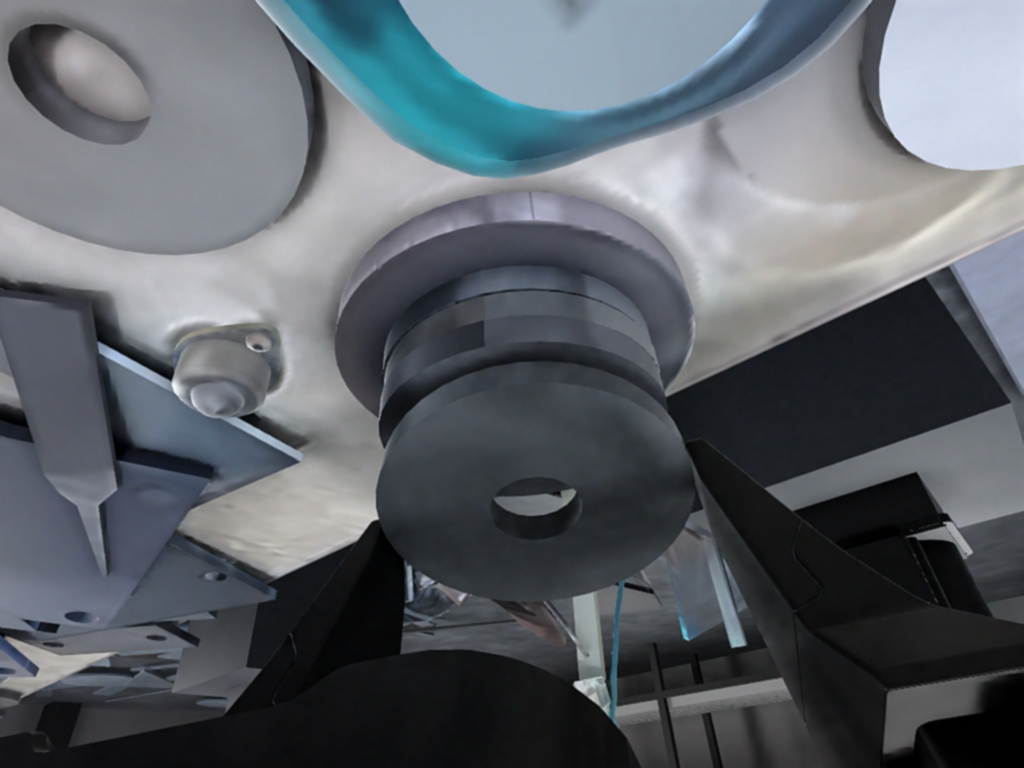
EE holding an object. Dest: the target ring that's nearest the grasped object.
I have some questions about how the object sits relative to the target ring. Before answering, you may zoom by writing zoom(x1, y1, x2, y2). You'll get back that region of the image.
zoom(310, 190, 820, 700)
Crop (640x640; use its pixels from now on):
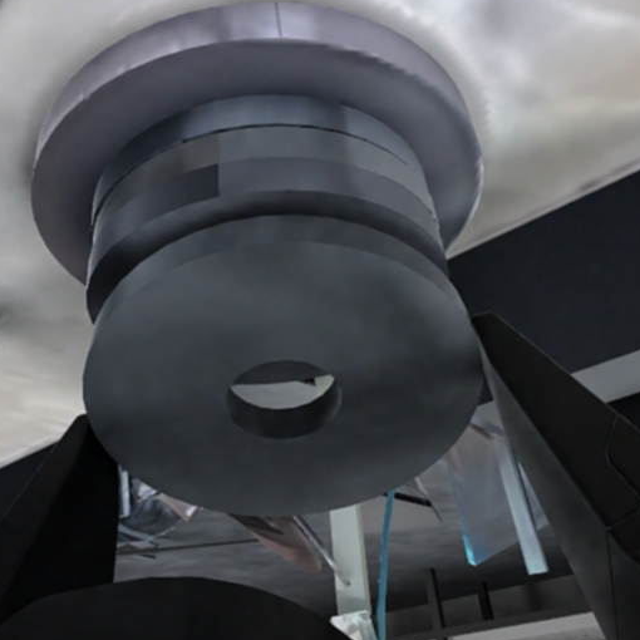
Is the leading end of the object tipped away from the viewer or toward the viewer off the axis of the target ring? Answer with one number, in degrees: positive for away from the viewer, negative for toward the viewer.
17.2
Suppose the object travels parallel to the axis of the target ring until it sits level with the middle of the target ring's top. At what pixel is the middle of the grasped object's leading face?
(275, 305)
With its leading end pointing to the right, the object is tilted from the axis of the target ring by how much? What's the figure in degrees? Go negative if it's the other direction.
0.6
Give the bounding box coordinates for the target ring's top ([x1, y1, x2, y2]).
[87, 189, 449, 384]
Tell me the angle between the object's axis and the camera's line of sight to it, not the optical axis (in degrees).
46.6°
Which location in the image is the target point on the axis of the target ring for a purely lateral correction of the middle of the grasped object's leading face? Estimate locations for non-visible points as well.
(274, 372)
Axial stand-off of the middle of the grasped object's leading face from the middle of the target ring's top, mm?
15.1 mm
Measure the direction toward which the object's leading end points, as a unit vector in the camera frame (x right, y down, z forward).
[-0.03, -0.60, 0.80]
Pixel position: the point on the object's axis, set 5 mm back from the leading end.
(282, 391)
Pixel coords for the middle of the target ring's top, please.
(269, 306)
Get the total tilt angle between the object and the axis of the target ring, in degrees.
17.2°
